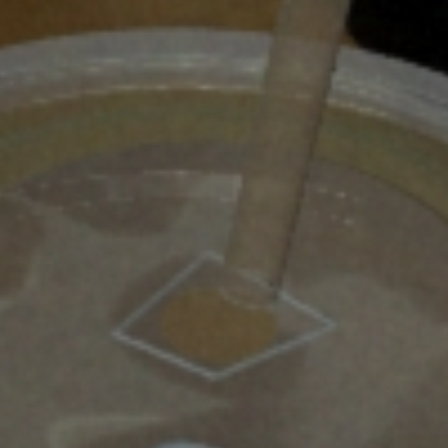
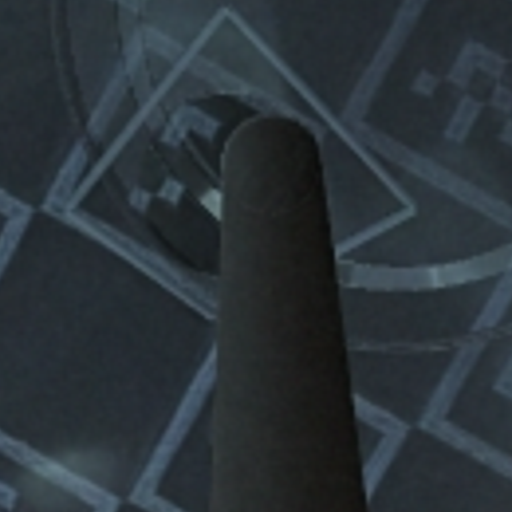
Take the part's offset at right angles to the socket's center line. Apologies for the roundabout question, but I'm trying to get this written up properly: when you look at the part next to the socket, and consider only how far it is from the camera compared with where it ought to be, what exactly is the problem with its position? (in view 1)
It's too far from the camera
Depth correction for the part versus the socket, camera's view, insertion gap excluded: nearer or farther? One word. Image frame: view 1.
nearer
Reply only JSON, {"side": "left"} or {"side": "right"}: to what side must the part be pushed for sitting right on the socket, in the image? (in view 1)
{"side": "left"}
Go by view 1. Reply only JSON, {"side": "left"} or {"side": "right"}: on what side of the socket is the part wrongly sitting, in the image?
{"side": "right"}
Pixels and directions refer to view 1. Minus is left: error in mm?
2 mm
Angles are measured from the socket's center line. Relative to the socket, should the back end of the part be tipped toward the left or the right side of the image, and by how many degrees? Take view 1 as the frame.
Toward the left side, 9 degrees
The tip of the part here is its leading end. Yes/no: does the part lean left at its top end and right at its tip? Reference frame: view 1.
no
